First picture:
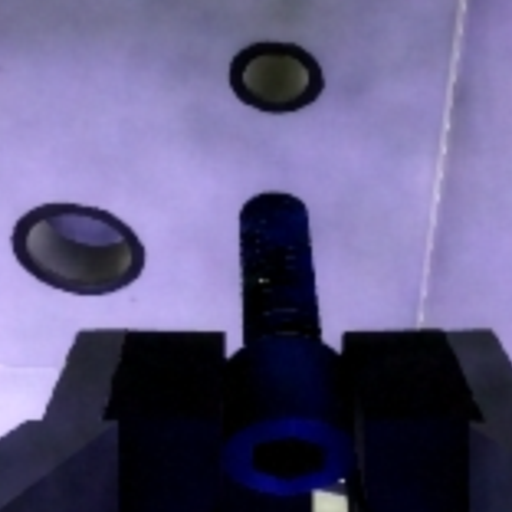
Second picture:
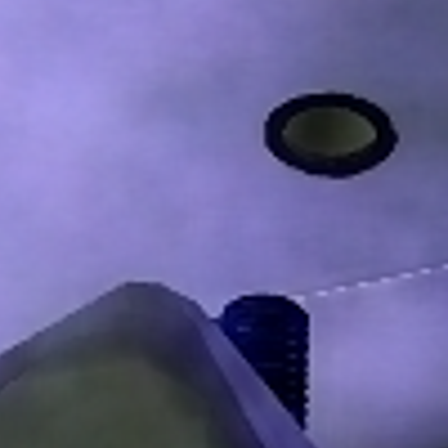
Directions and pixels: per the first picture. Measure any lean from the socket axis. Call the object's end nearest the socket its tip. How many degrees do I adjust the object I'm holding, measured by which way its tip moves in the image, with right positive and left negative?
5°

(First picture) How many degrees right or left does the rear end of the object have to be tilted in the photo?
5° left.

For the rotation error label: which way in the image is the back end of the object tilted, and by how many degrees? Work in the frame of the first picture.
Right, 5°

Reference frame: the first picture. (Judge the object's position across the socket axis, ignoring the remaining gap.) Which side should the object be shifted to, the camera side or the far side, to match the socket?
The camera side, 5 mm.

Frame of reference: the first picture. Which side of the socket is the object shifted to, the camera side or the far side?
The far side, 5 mm.
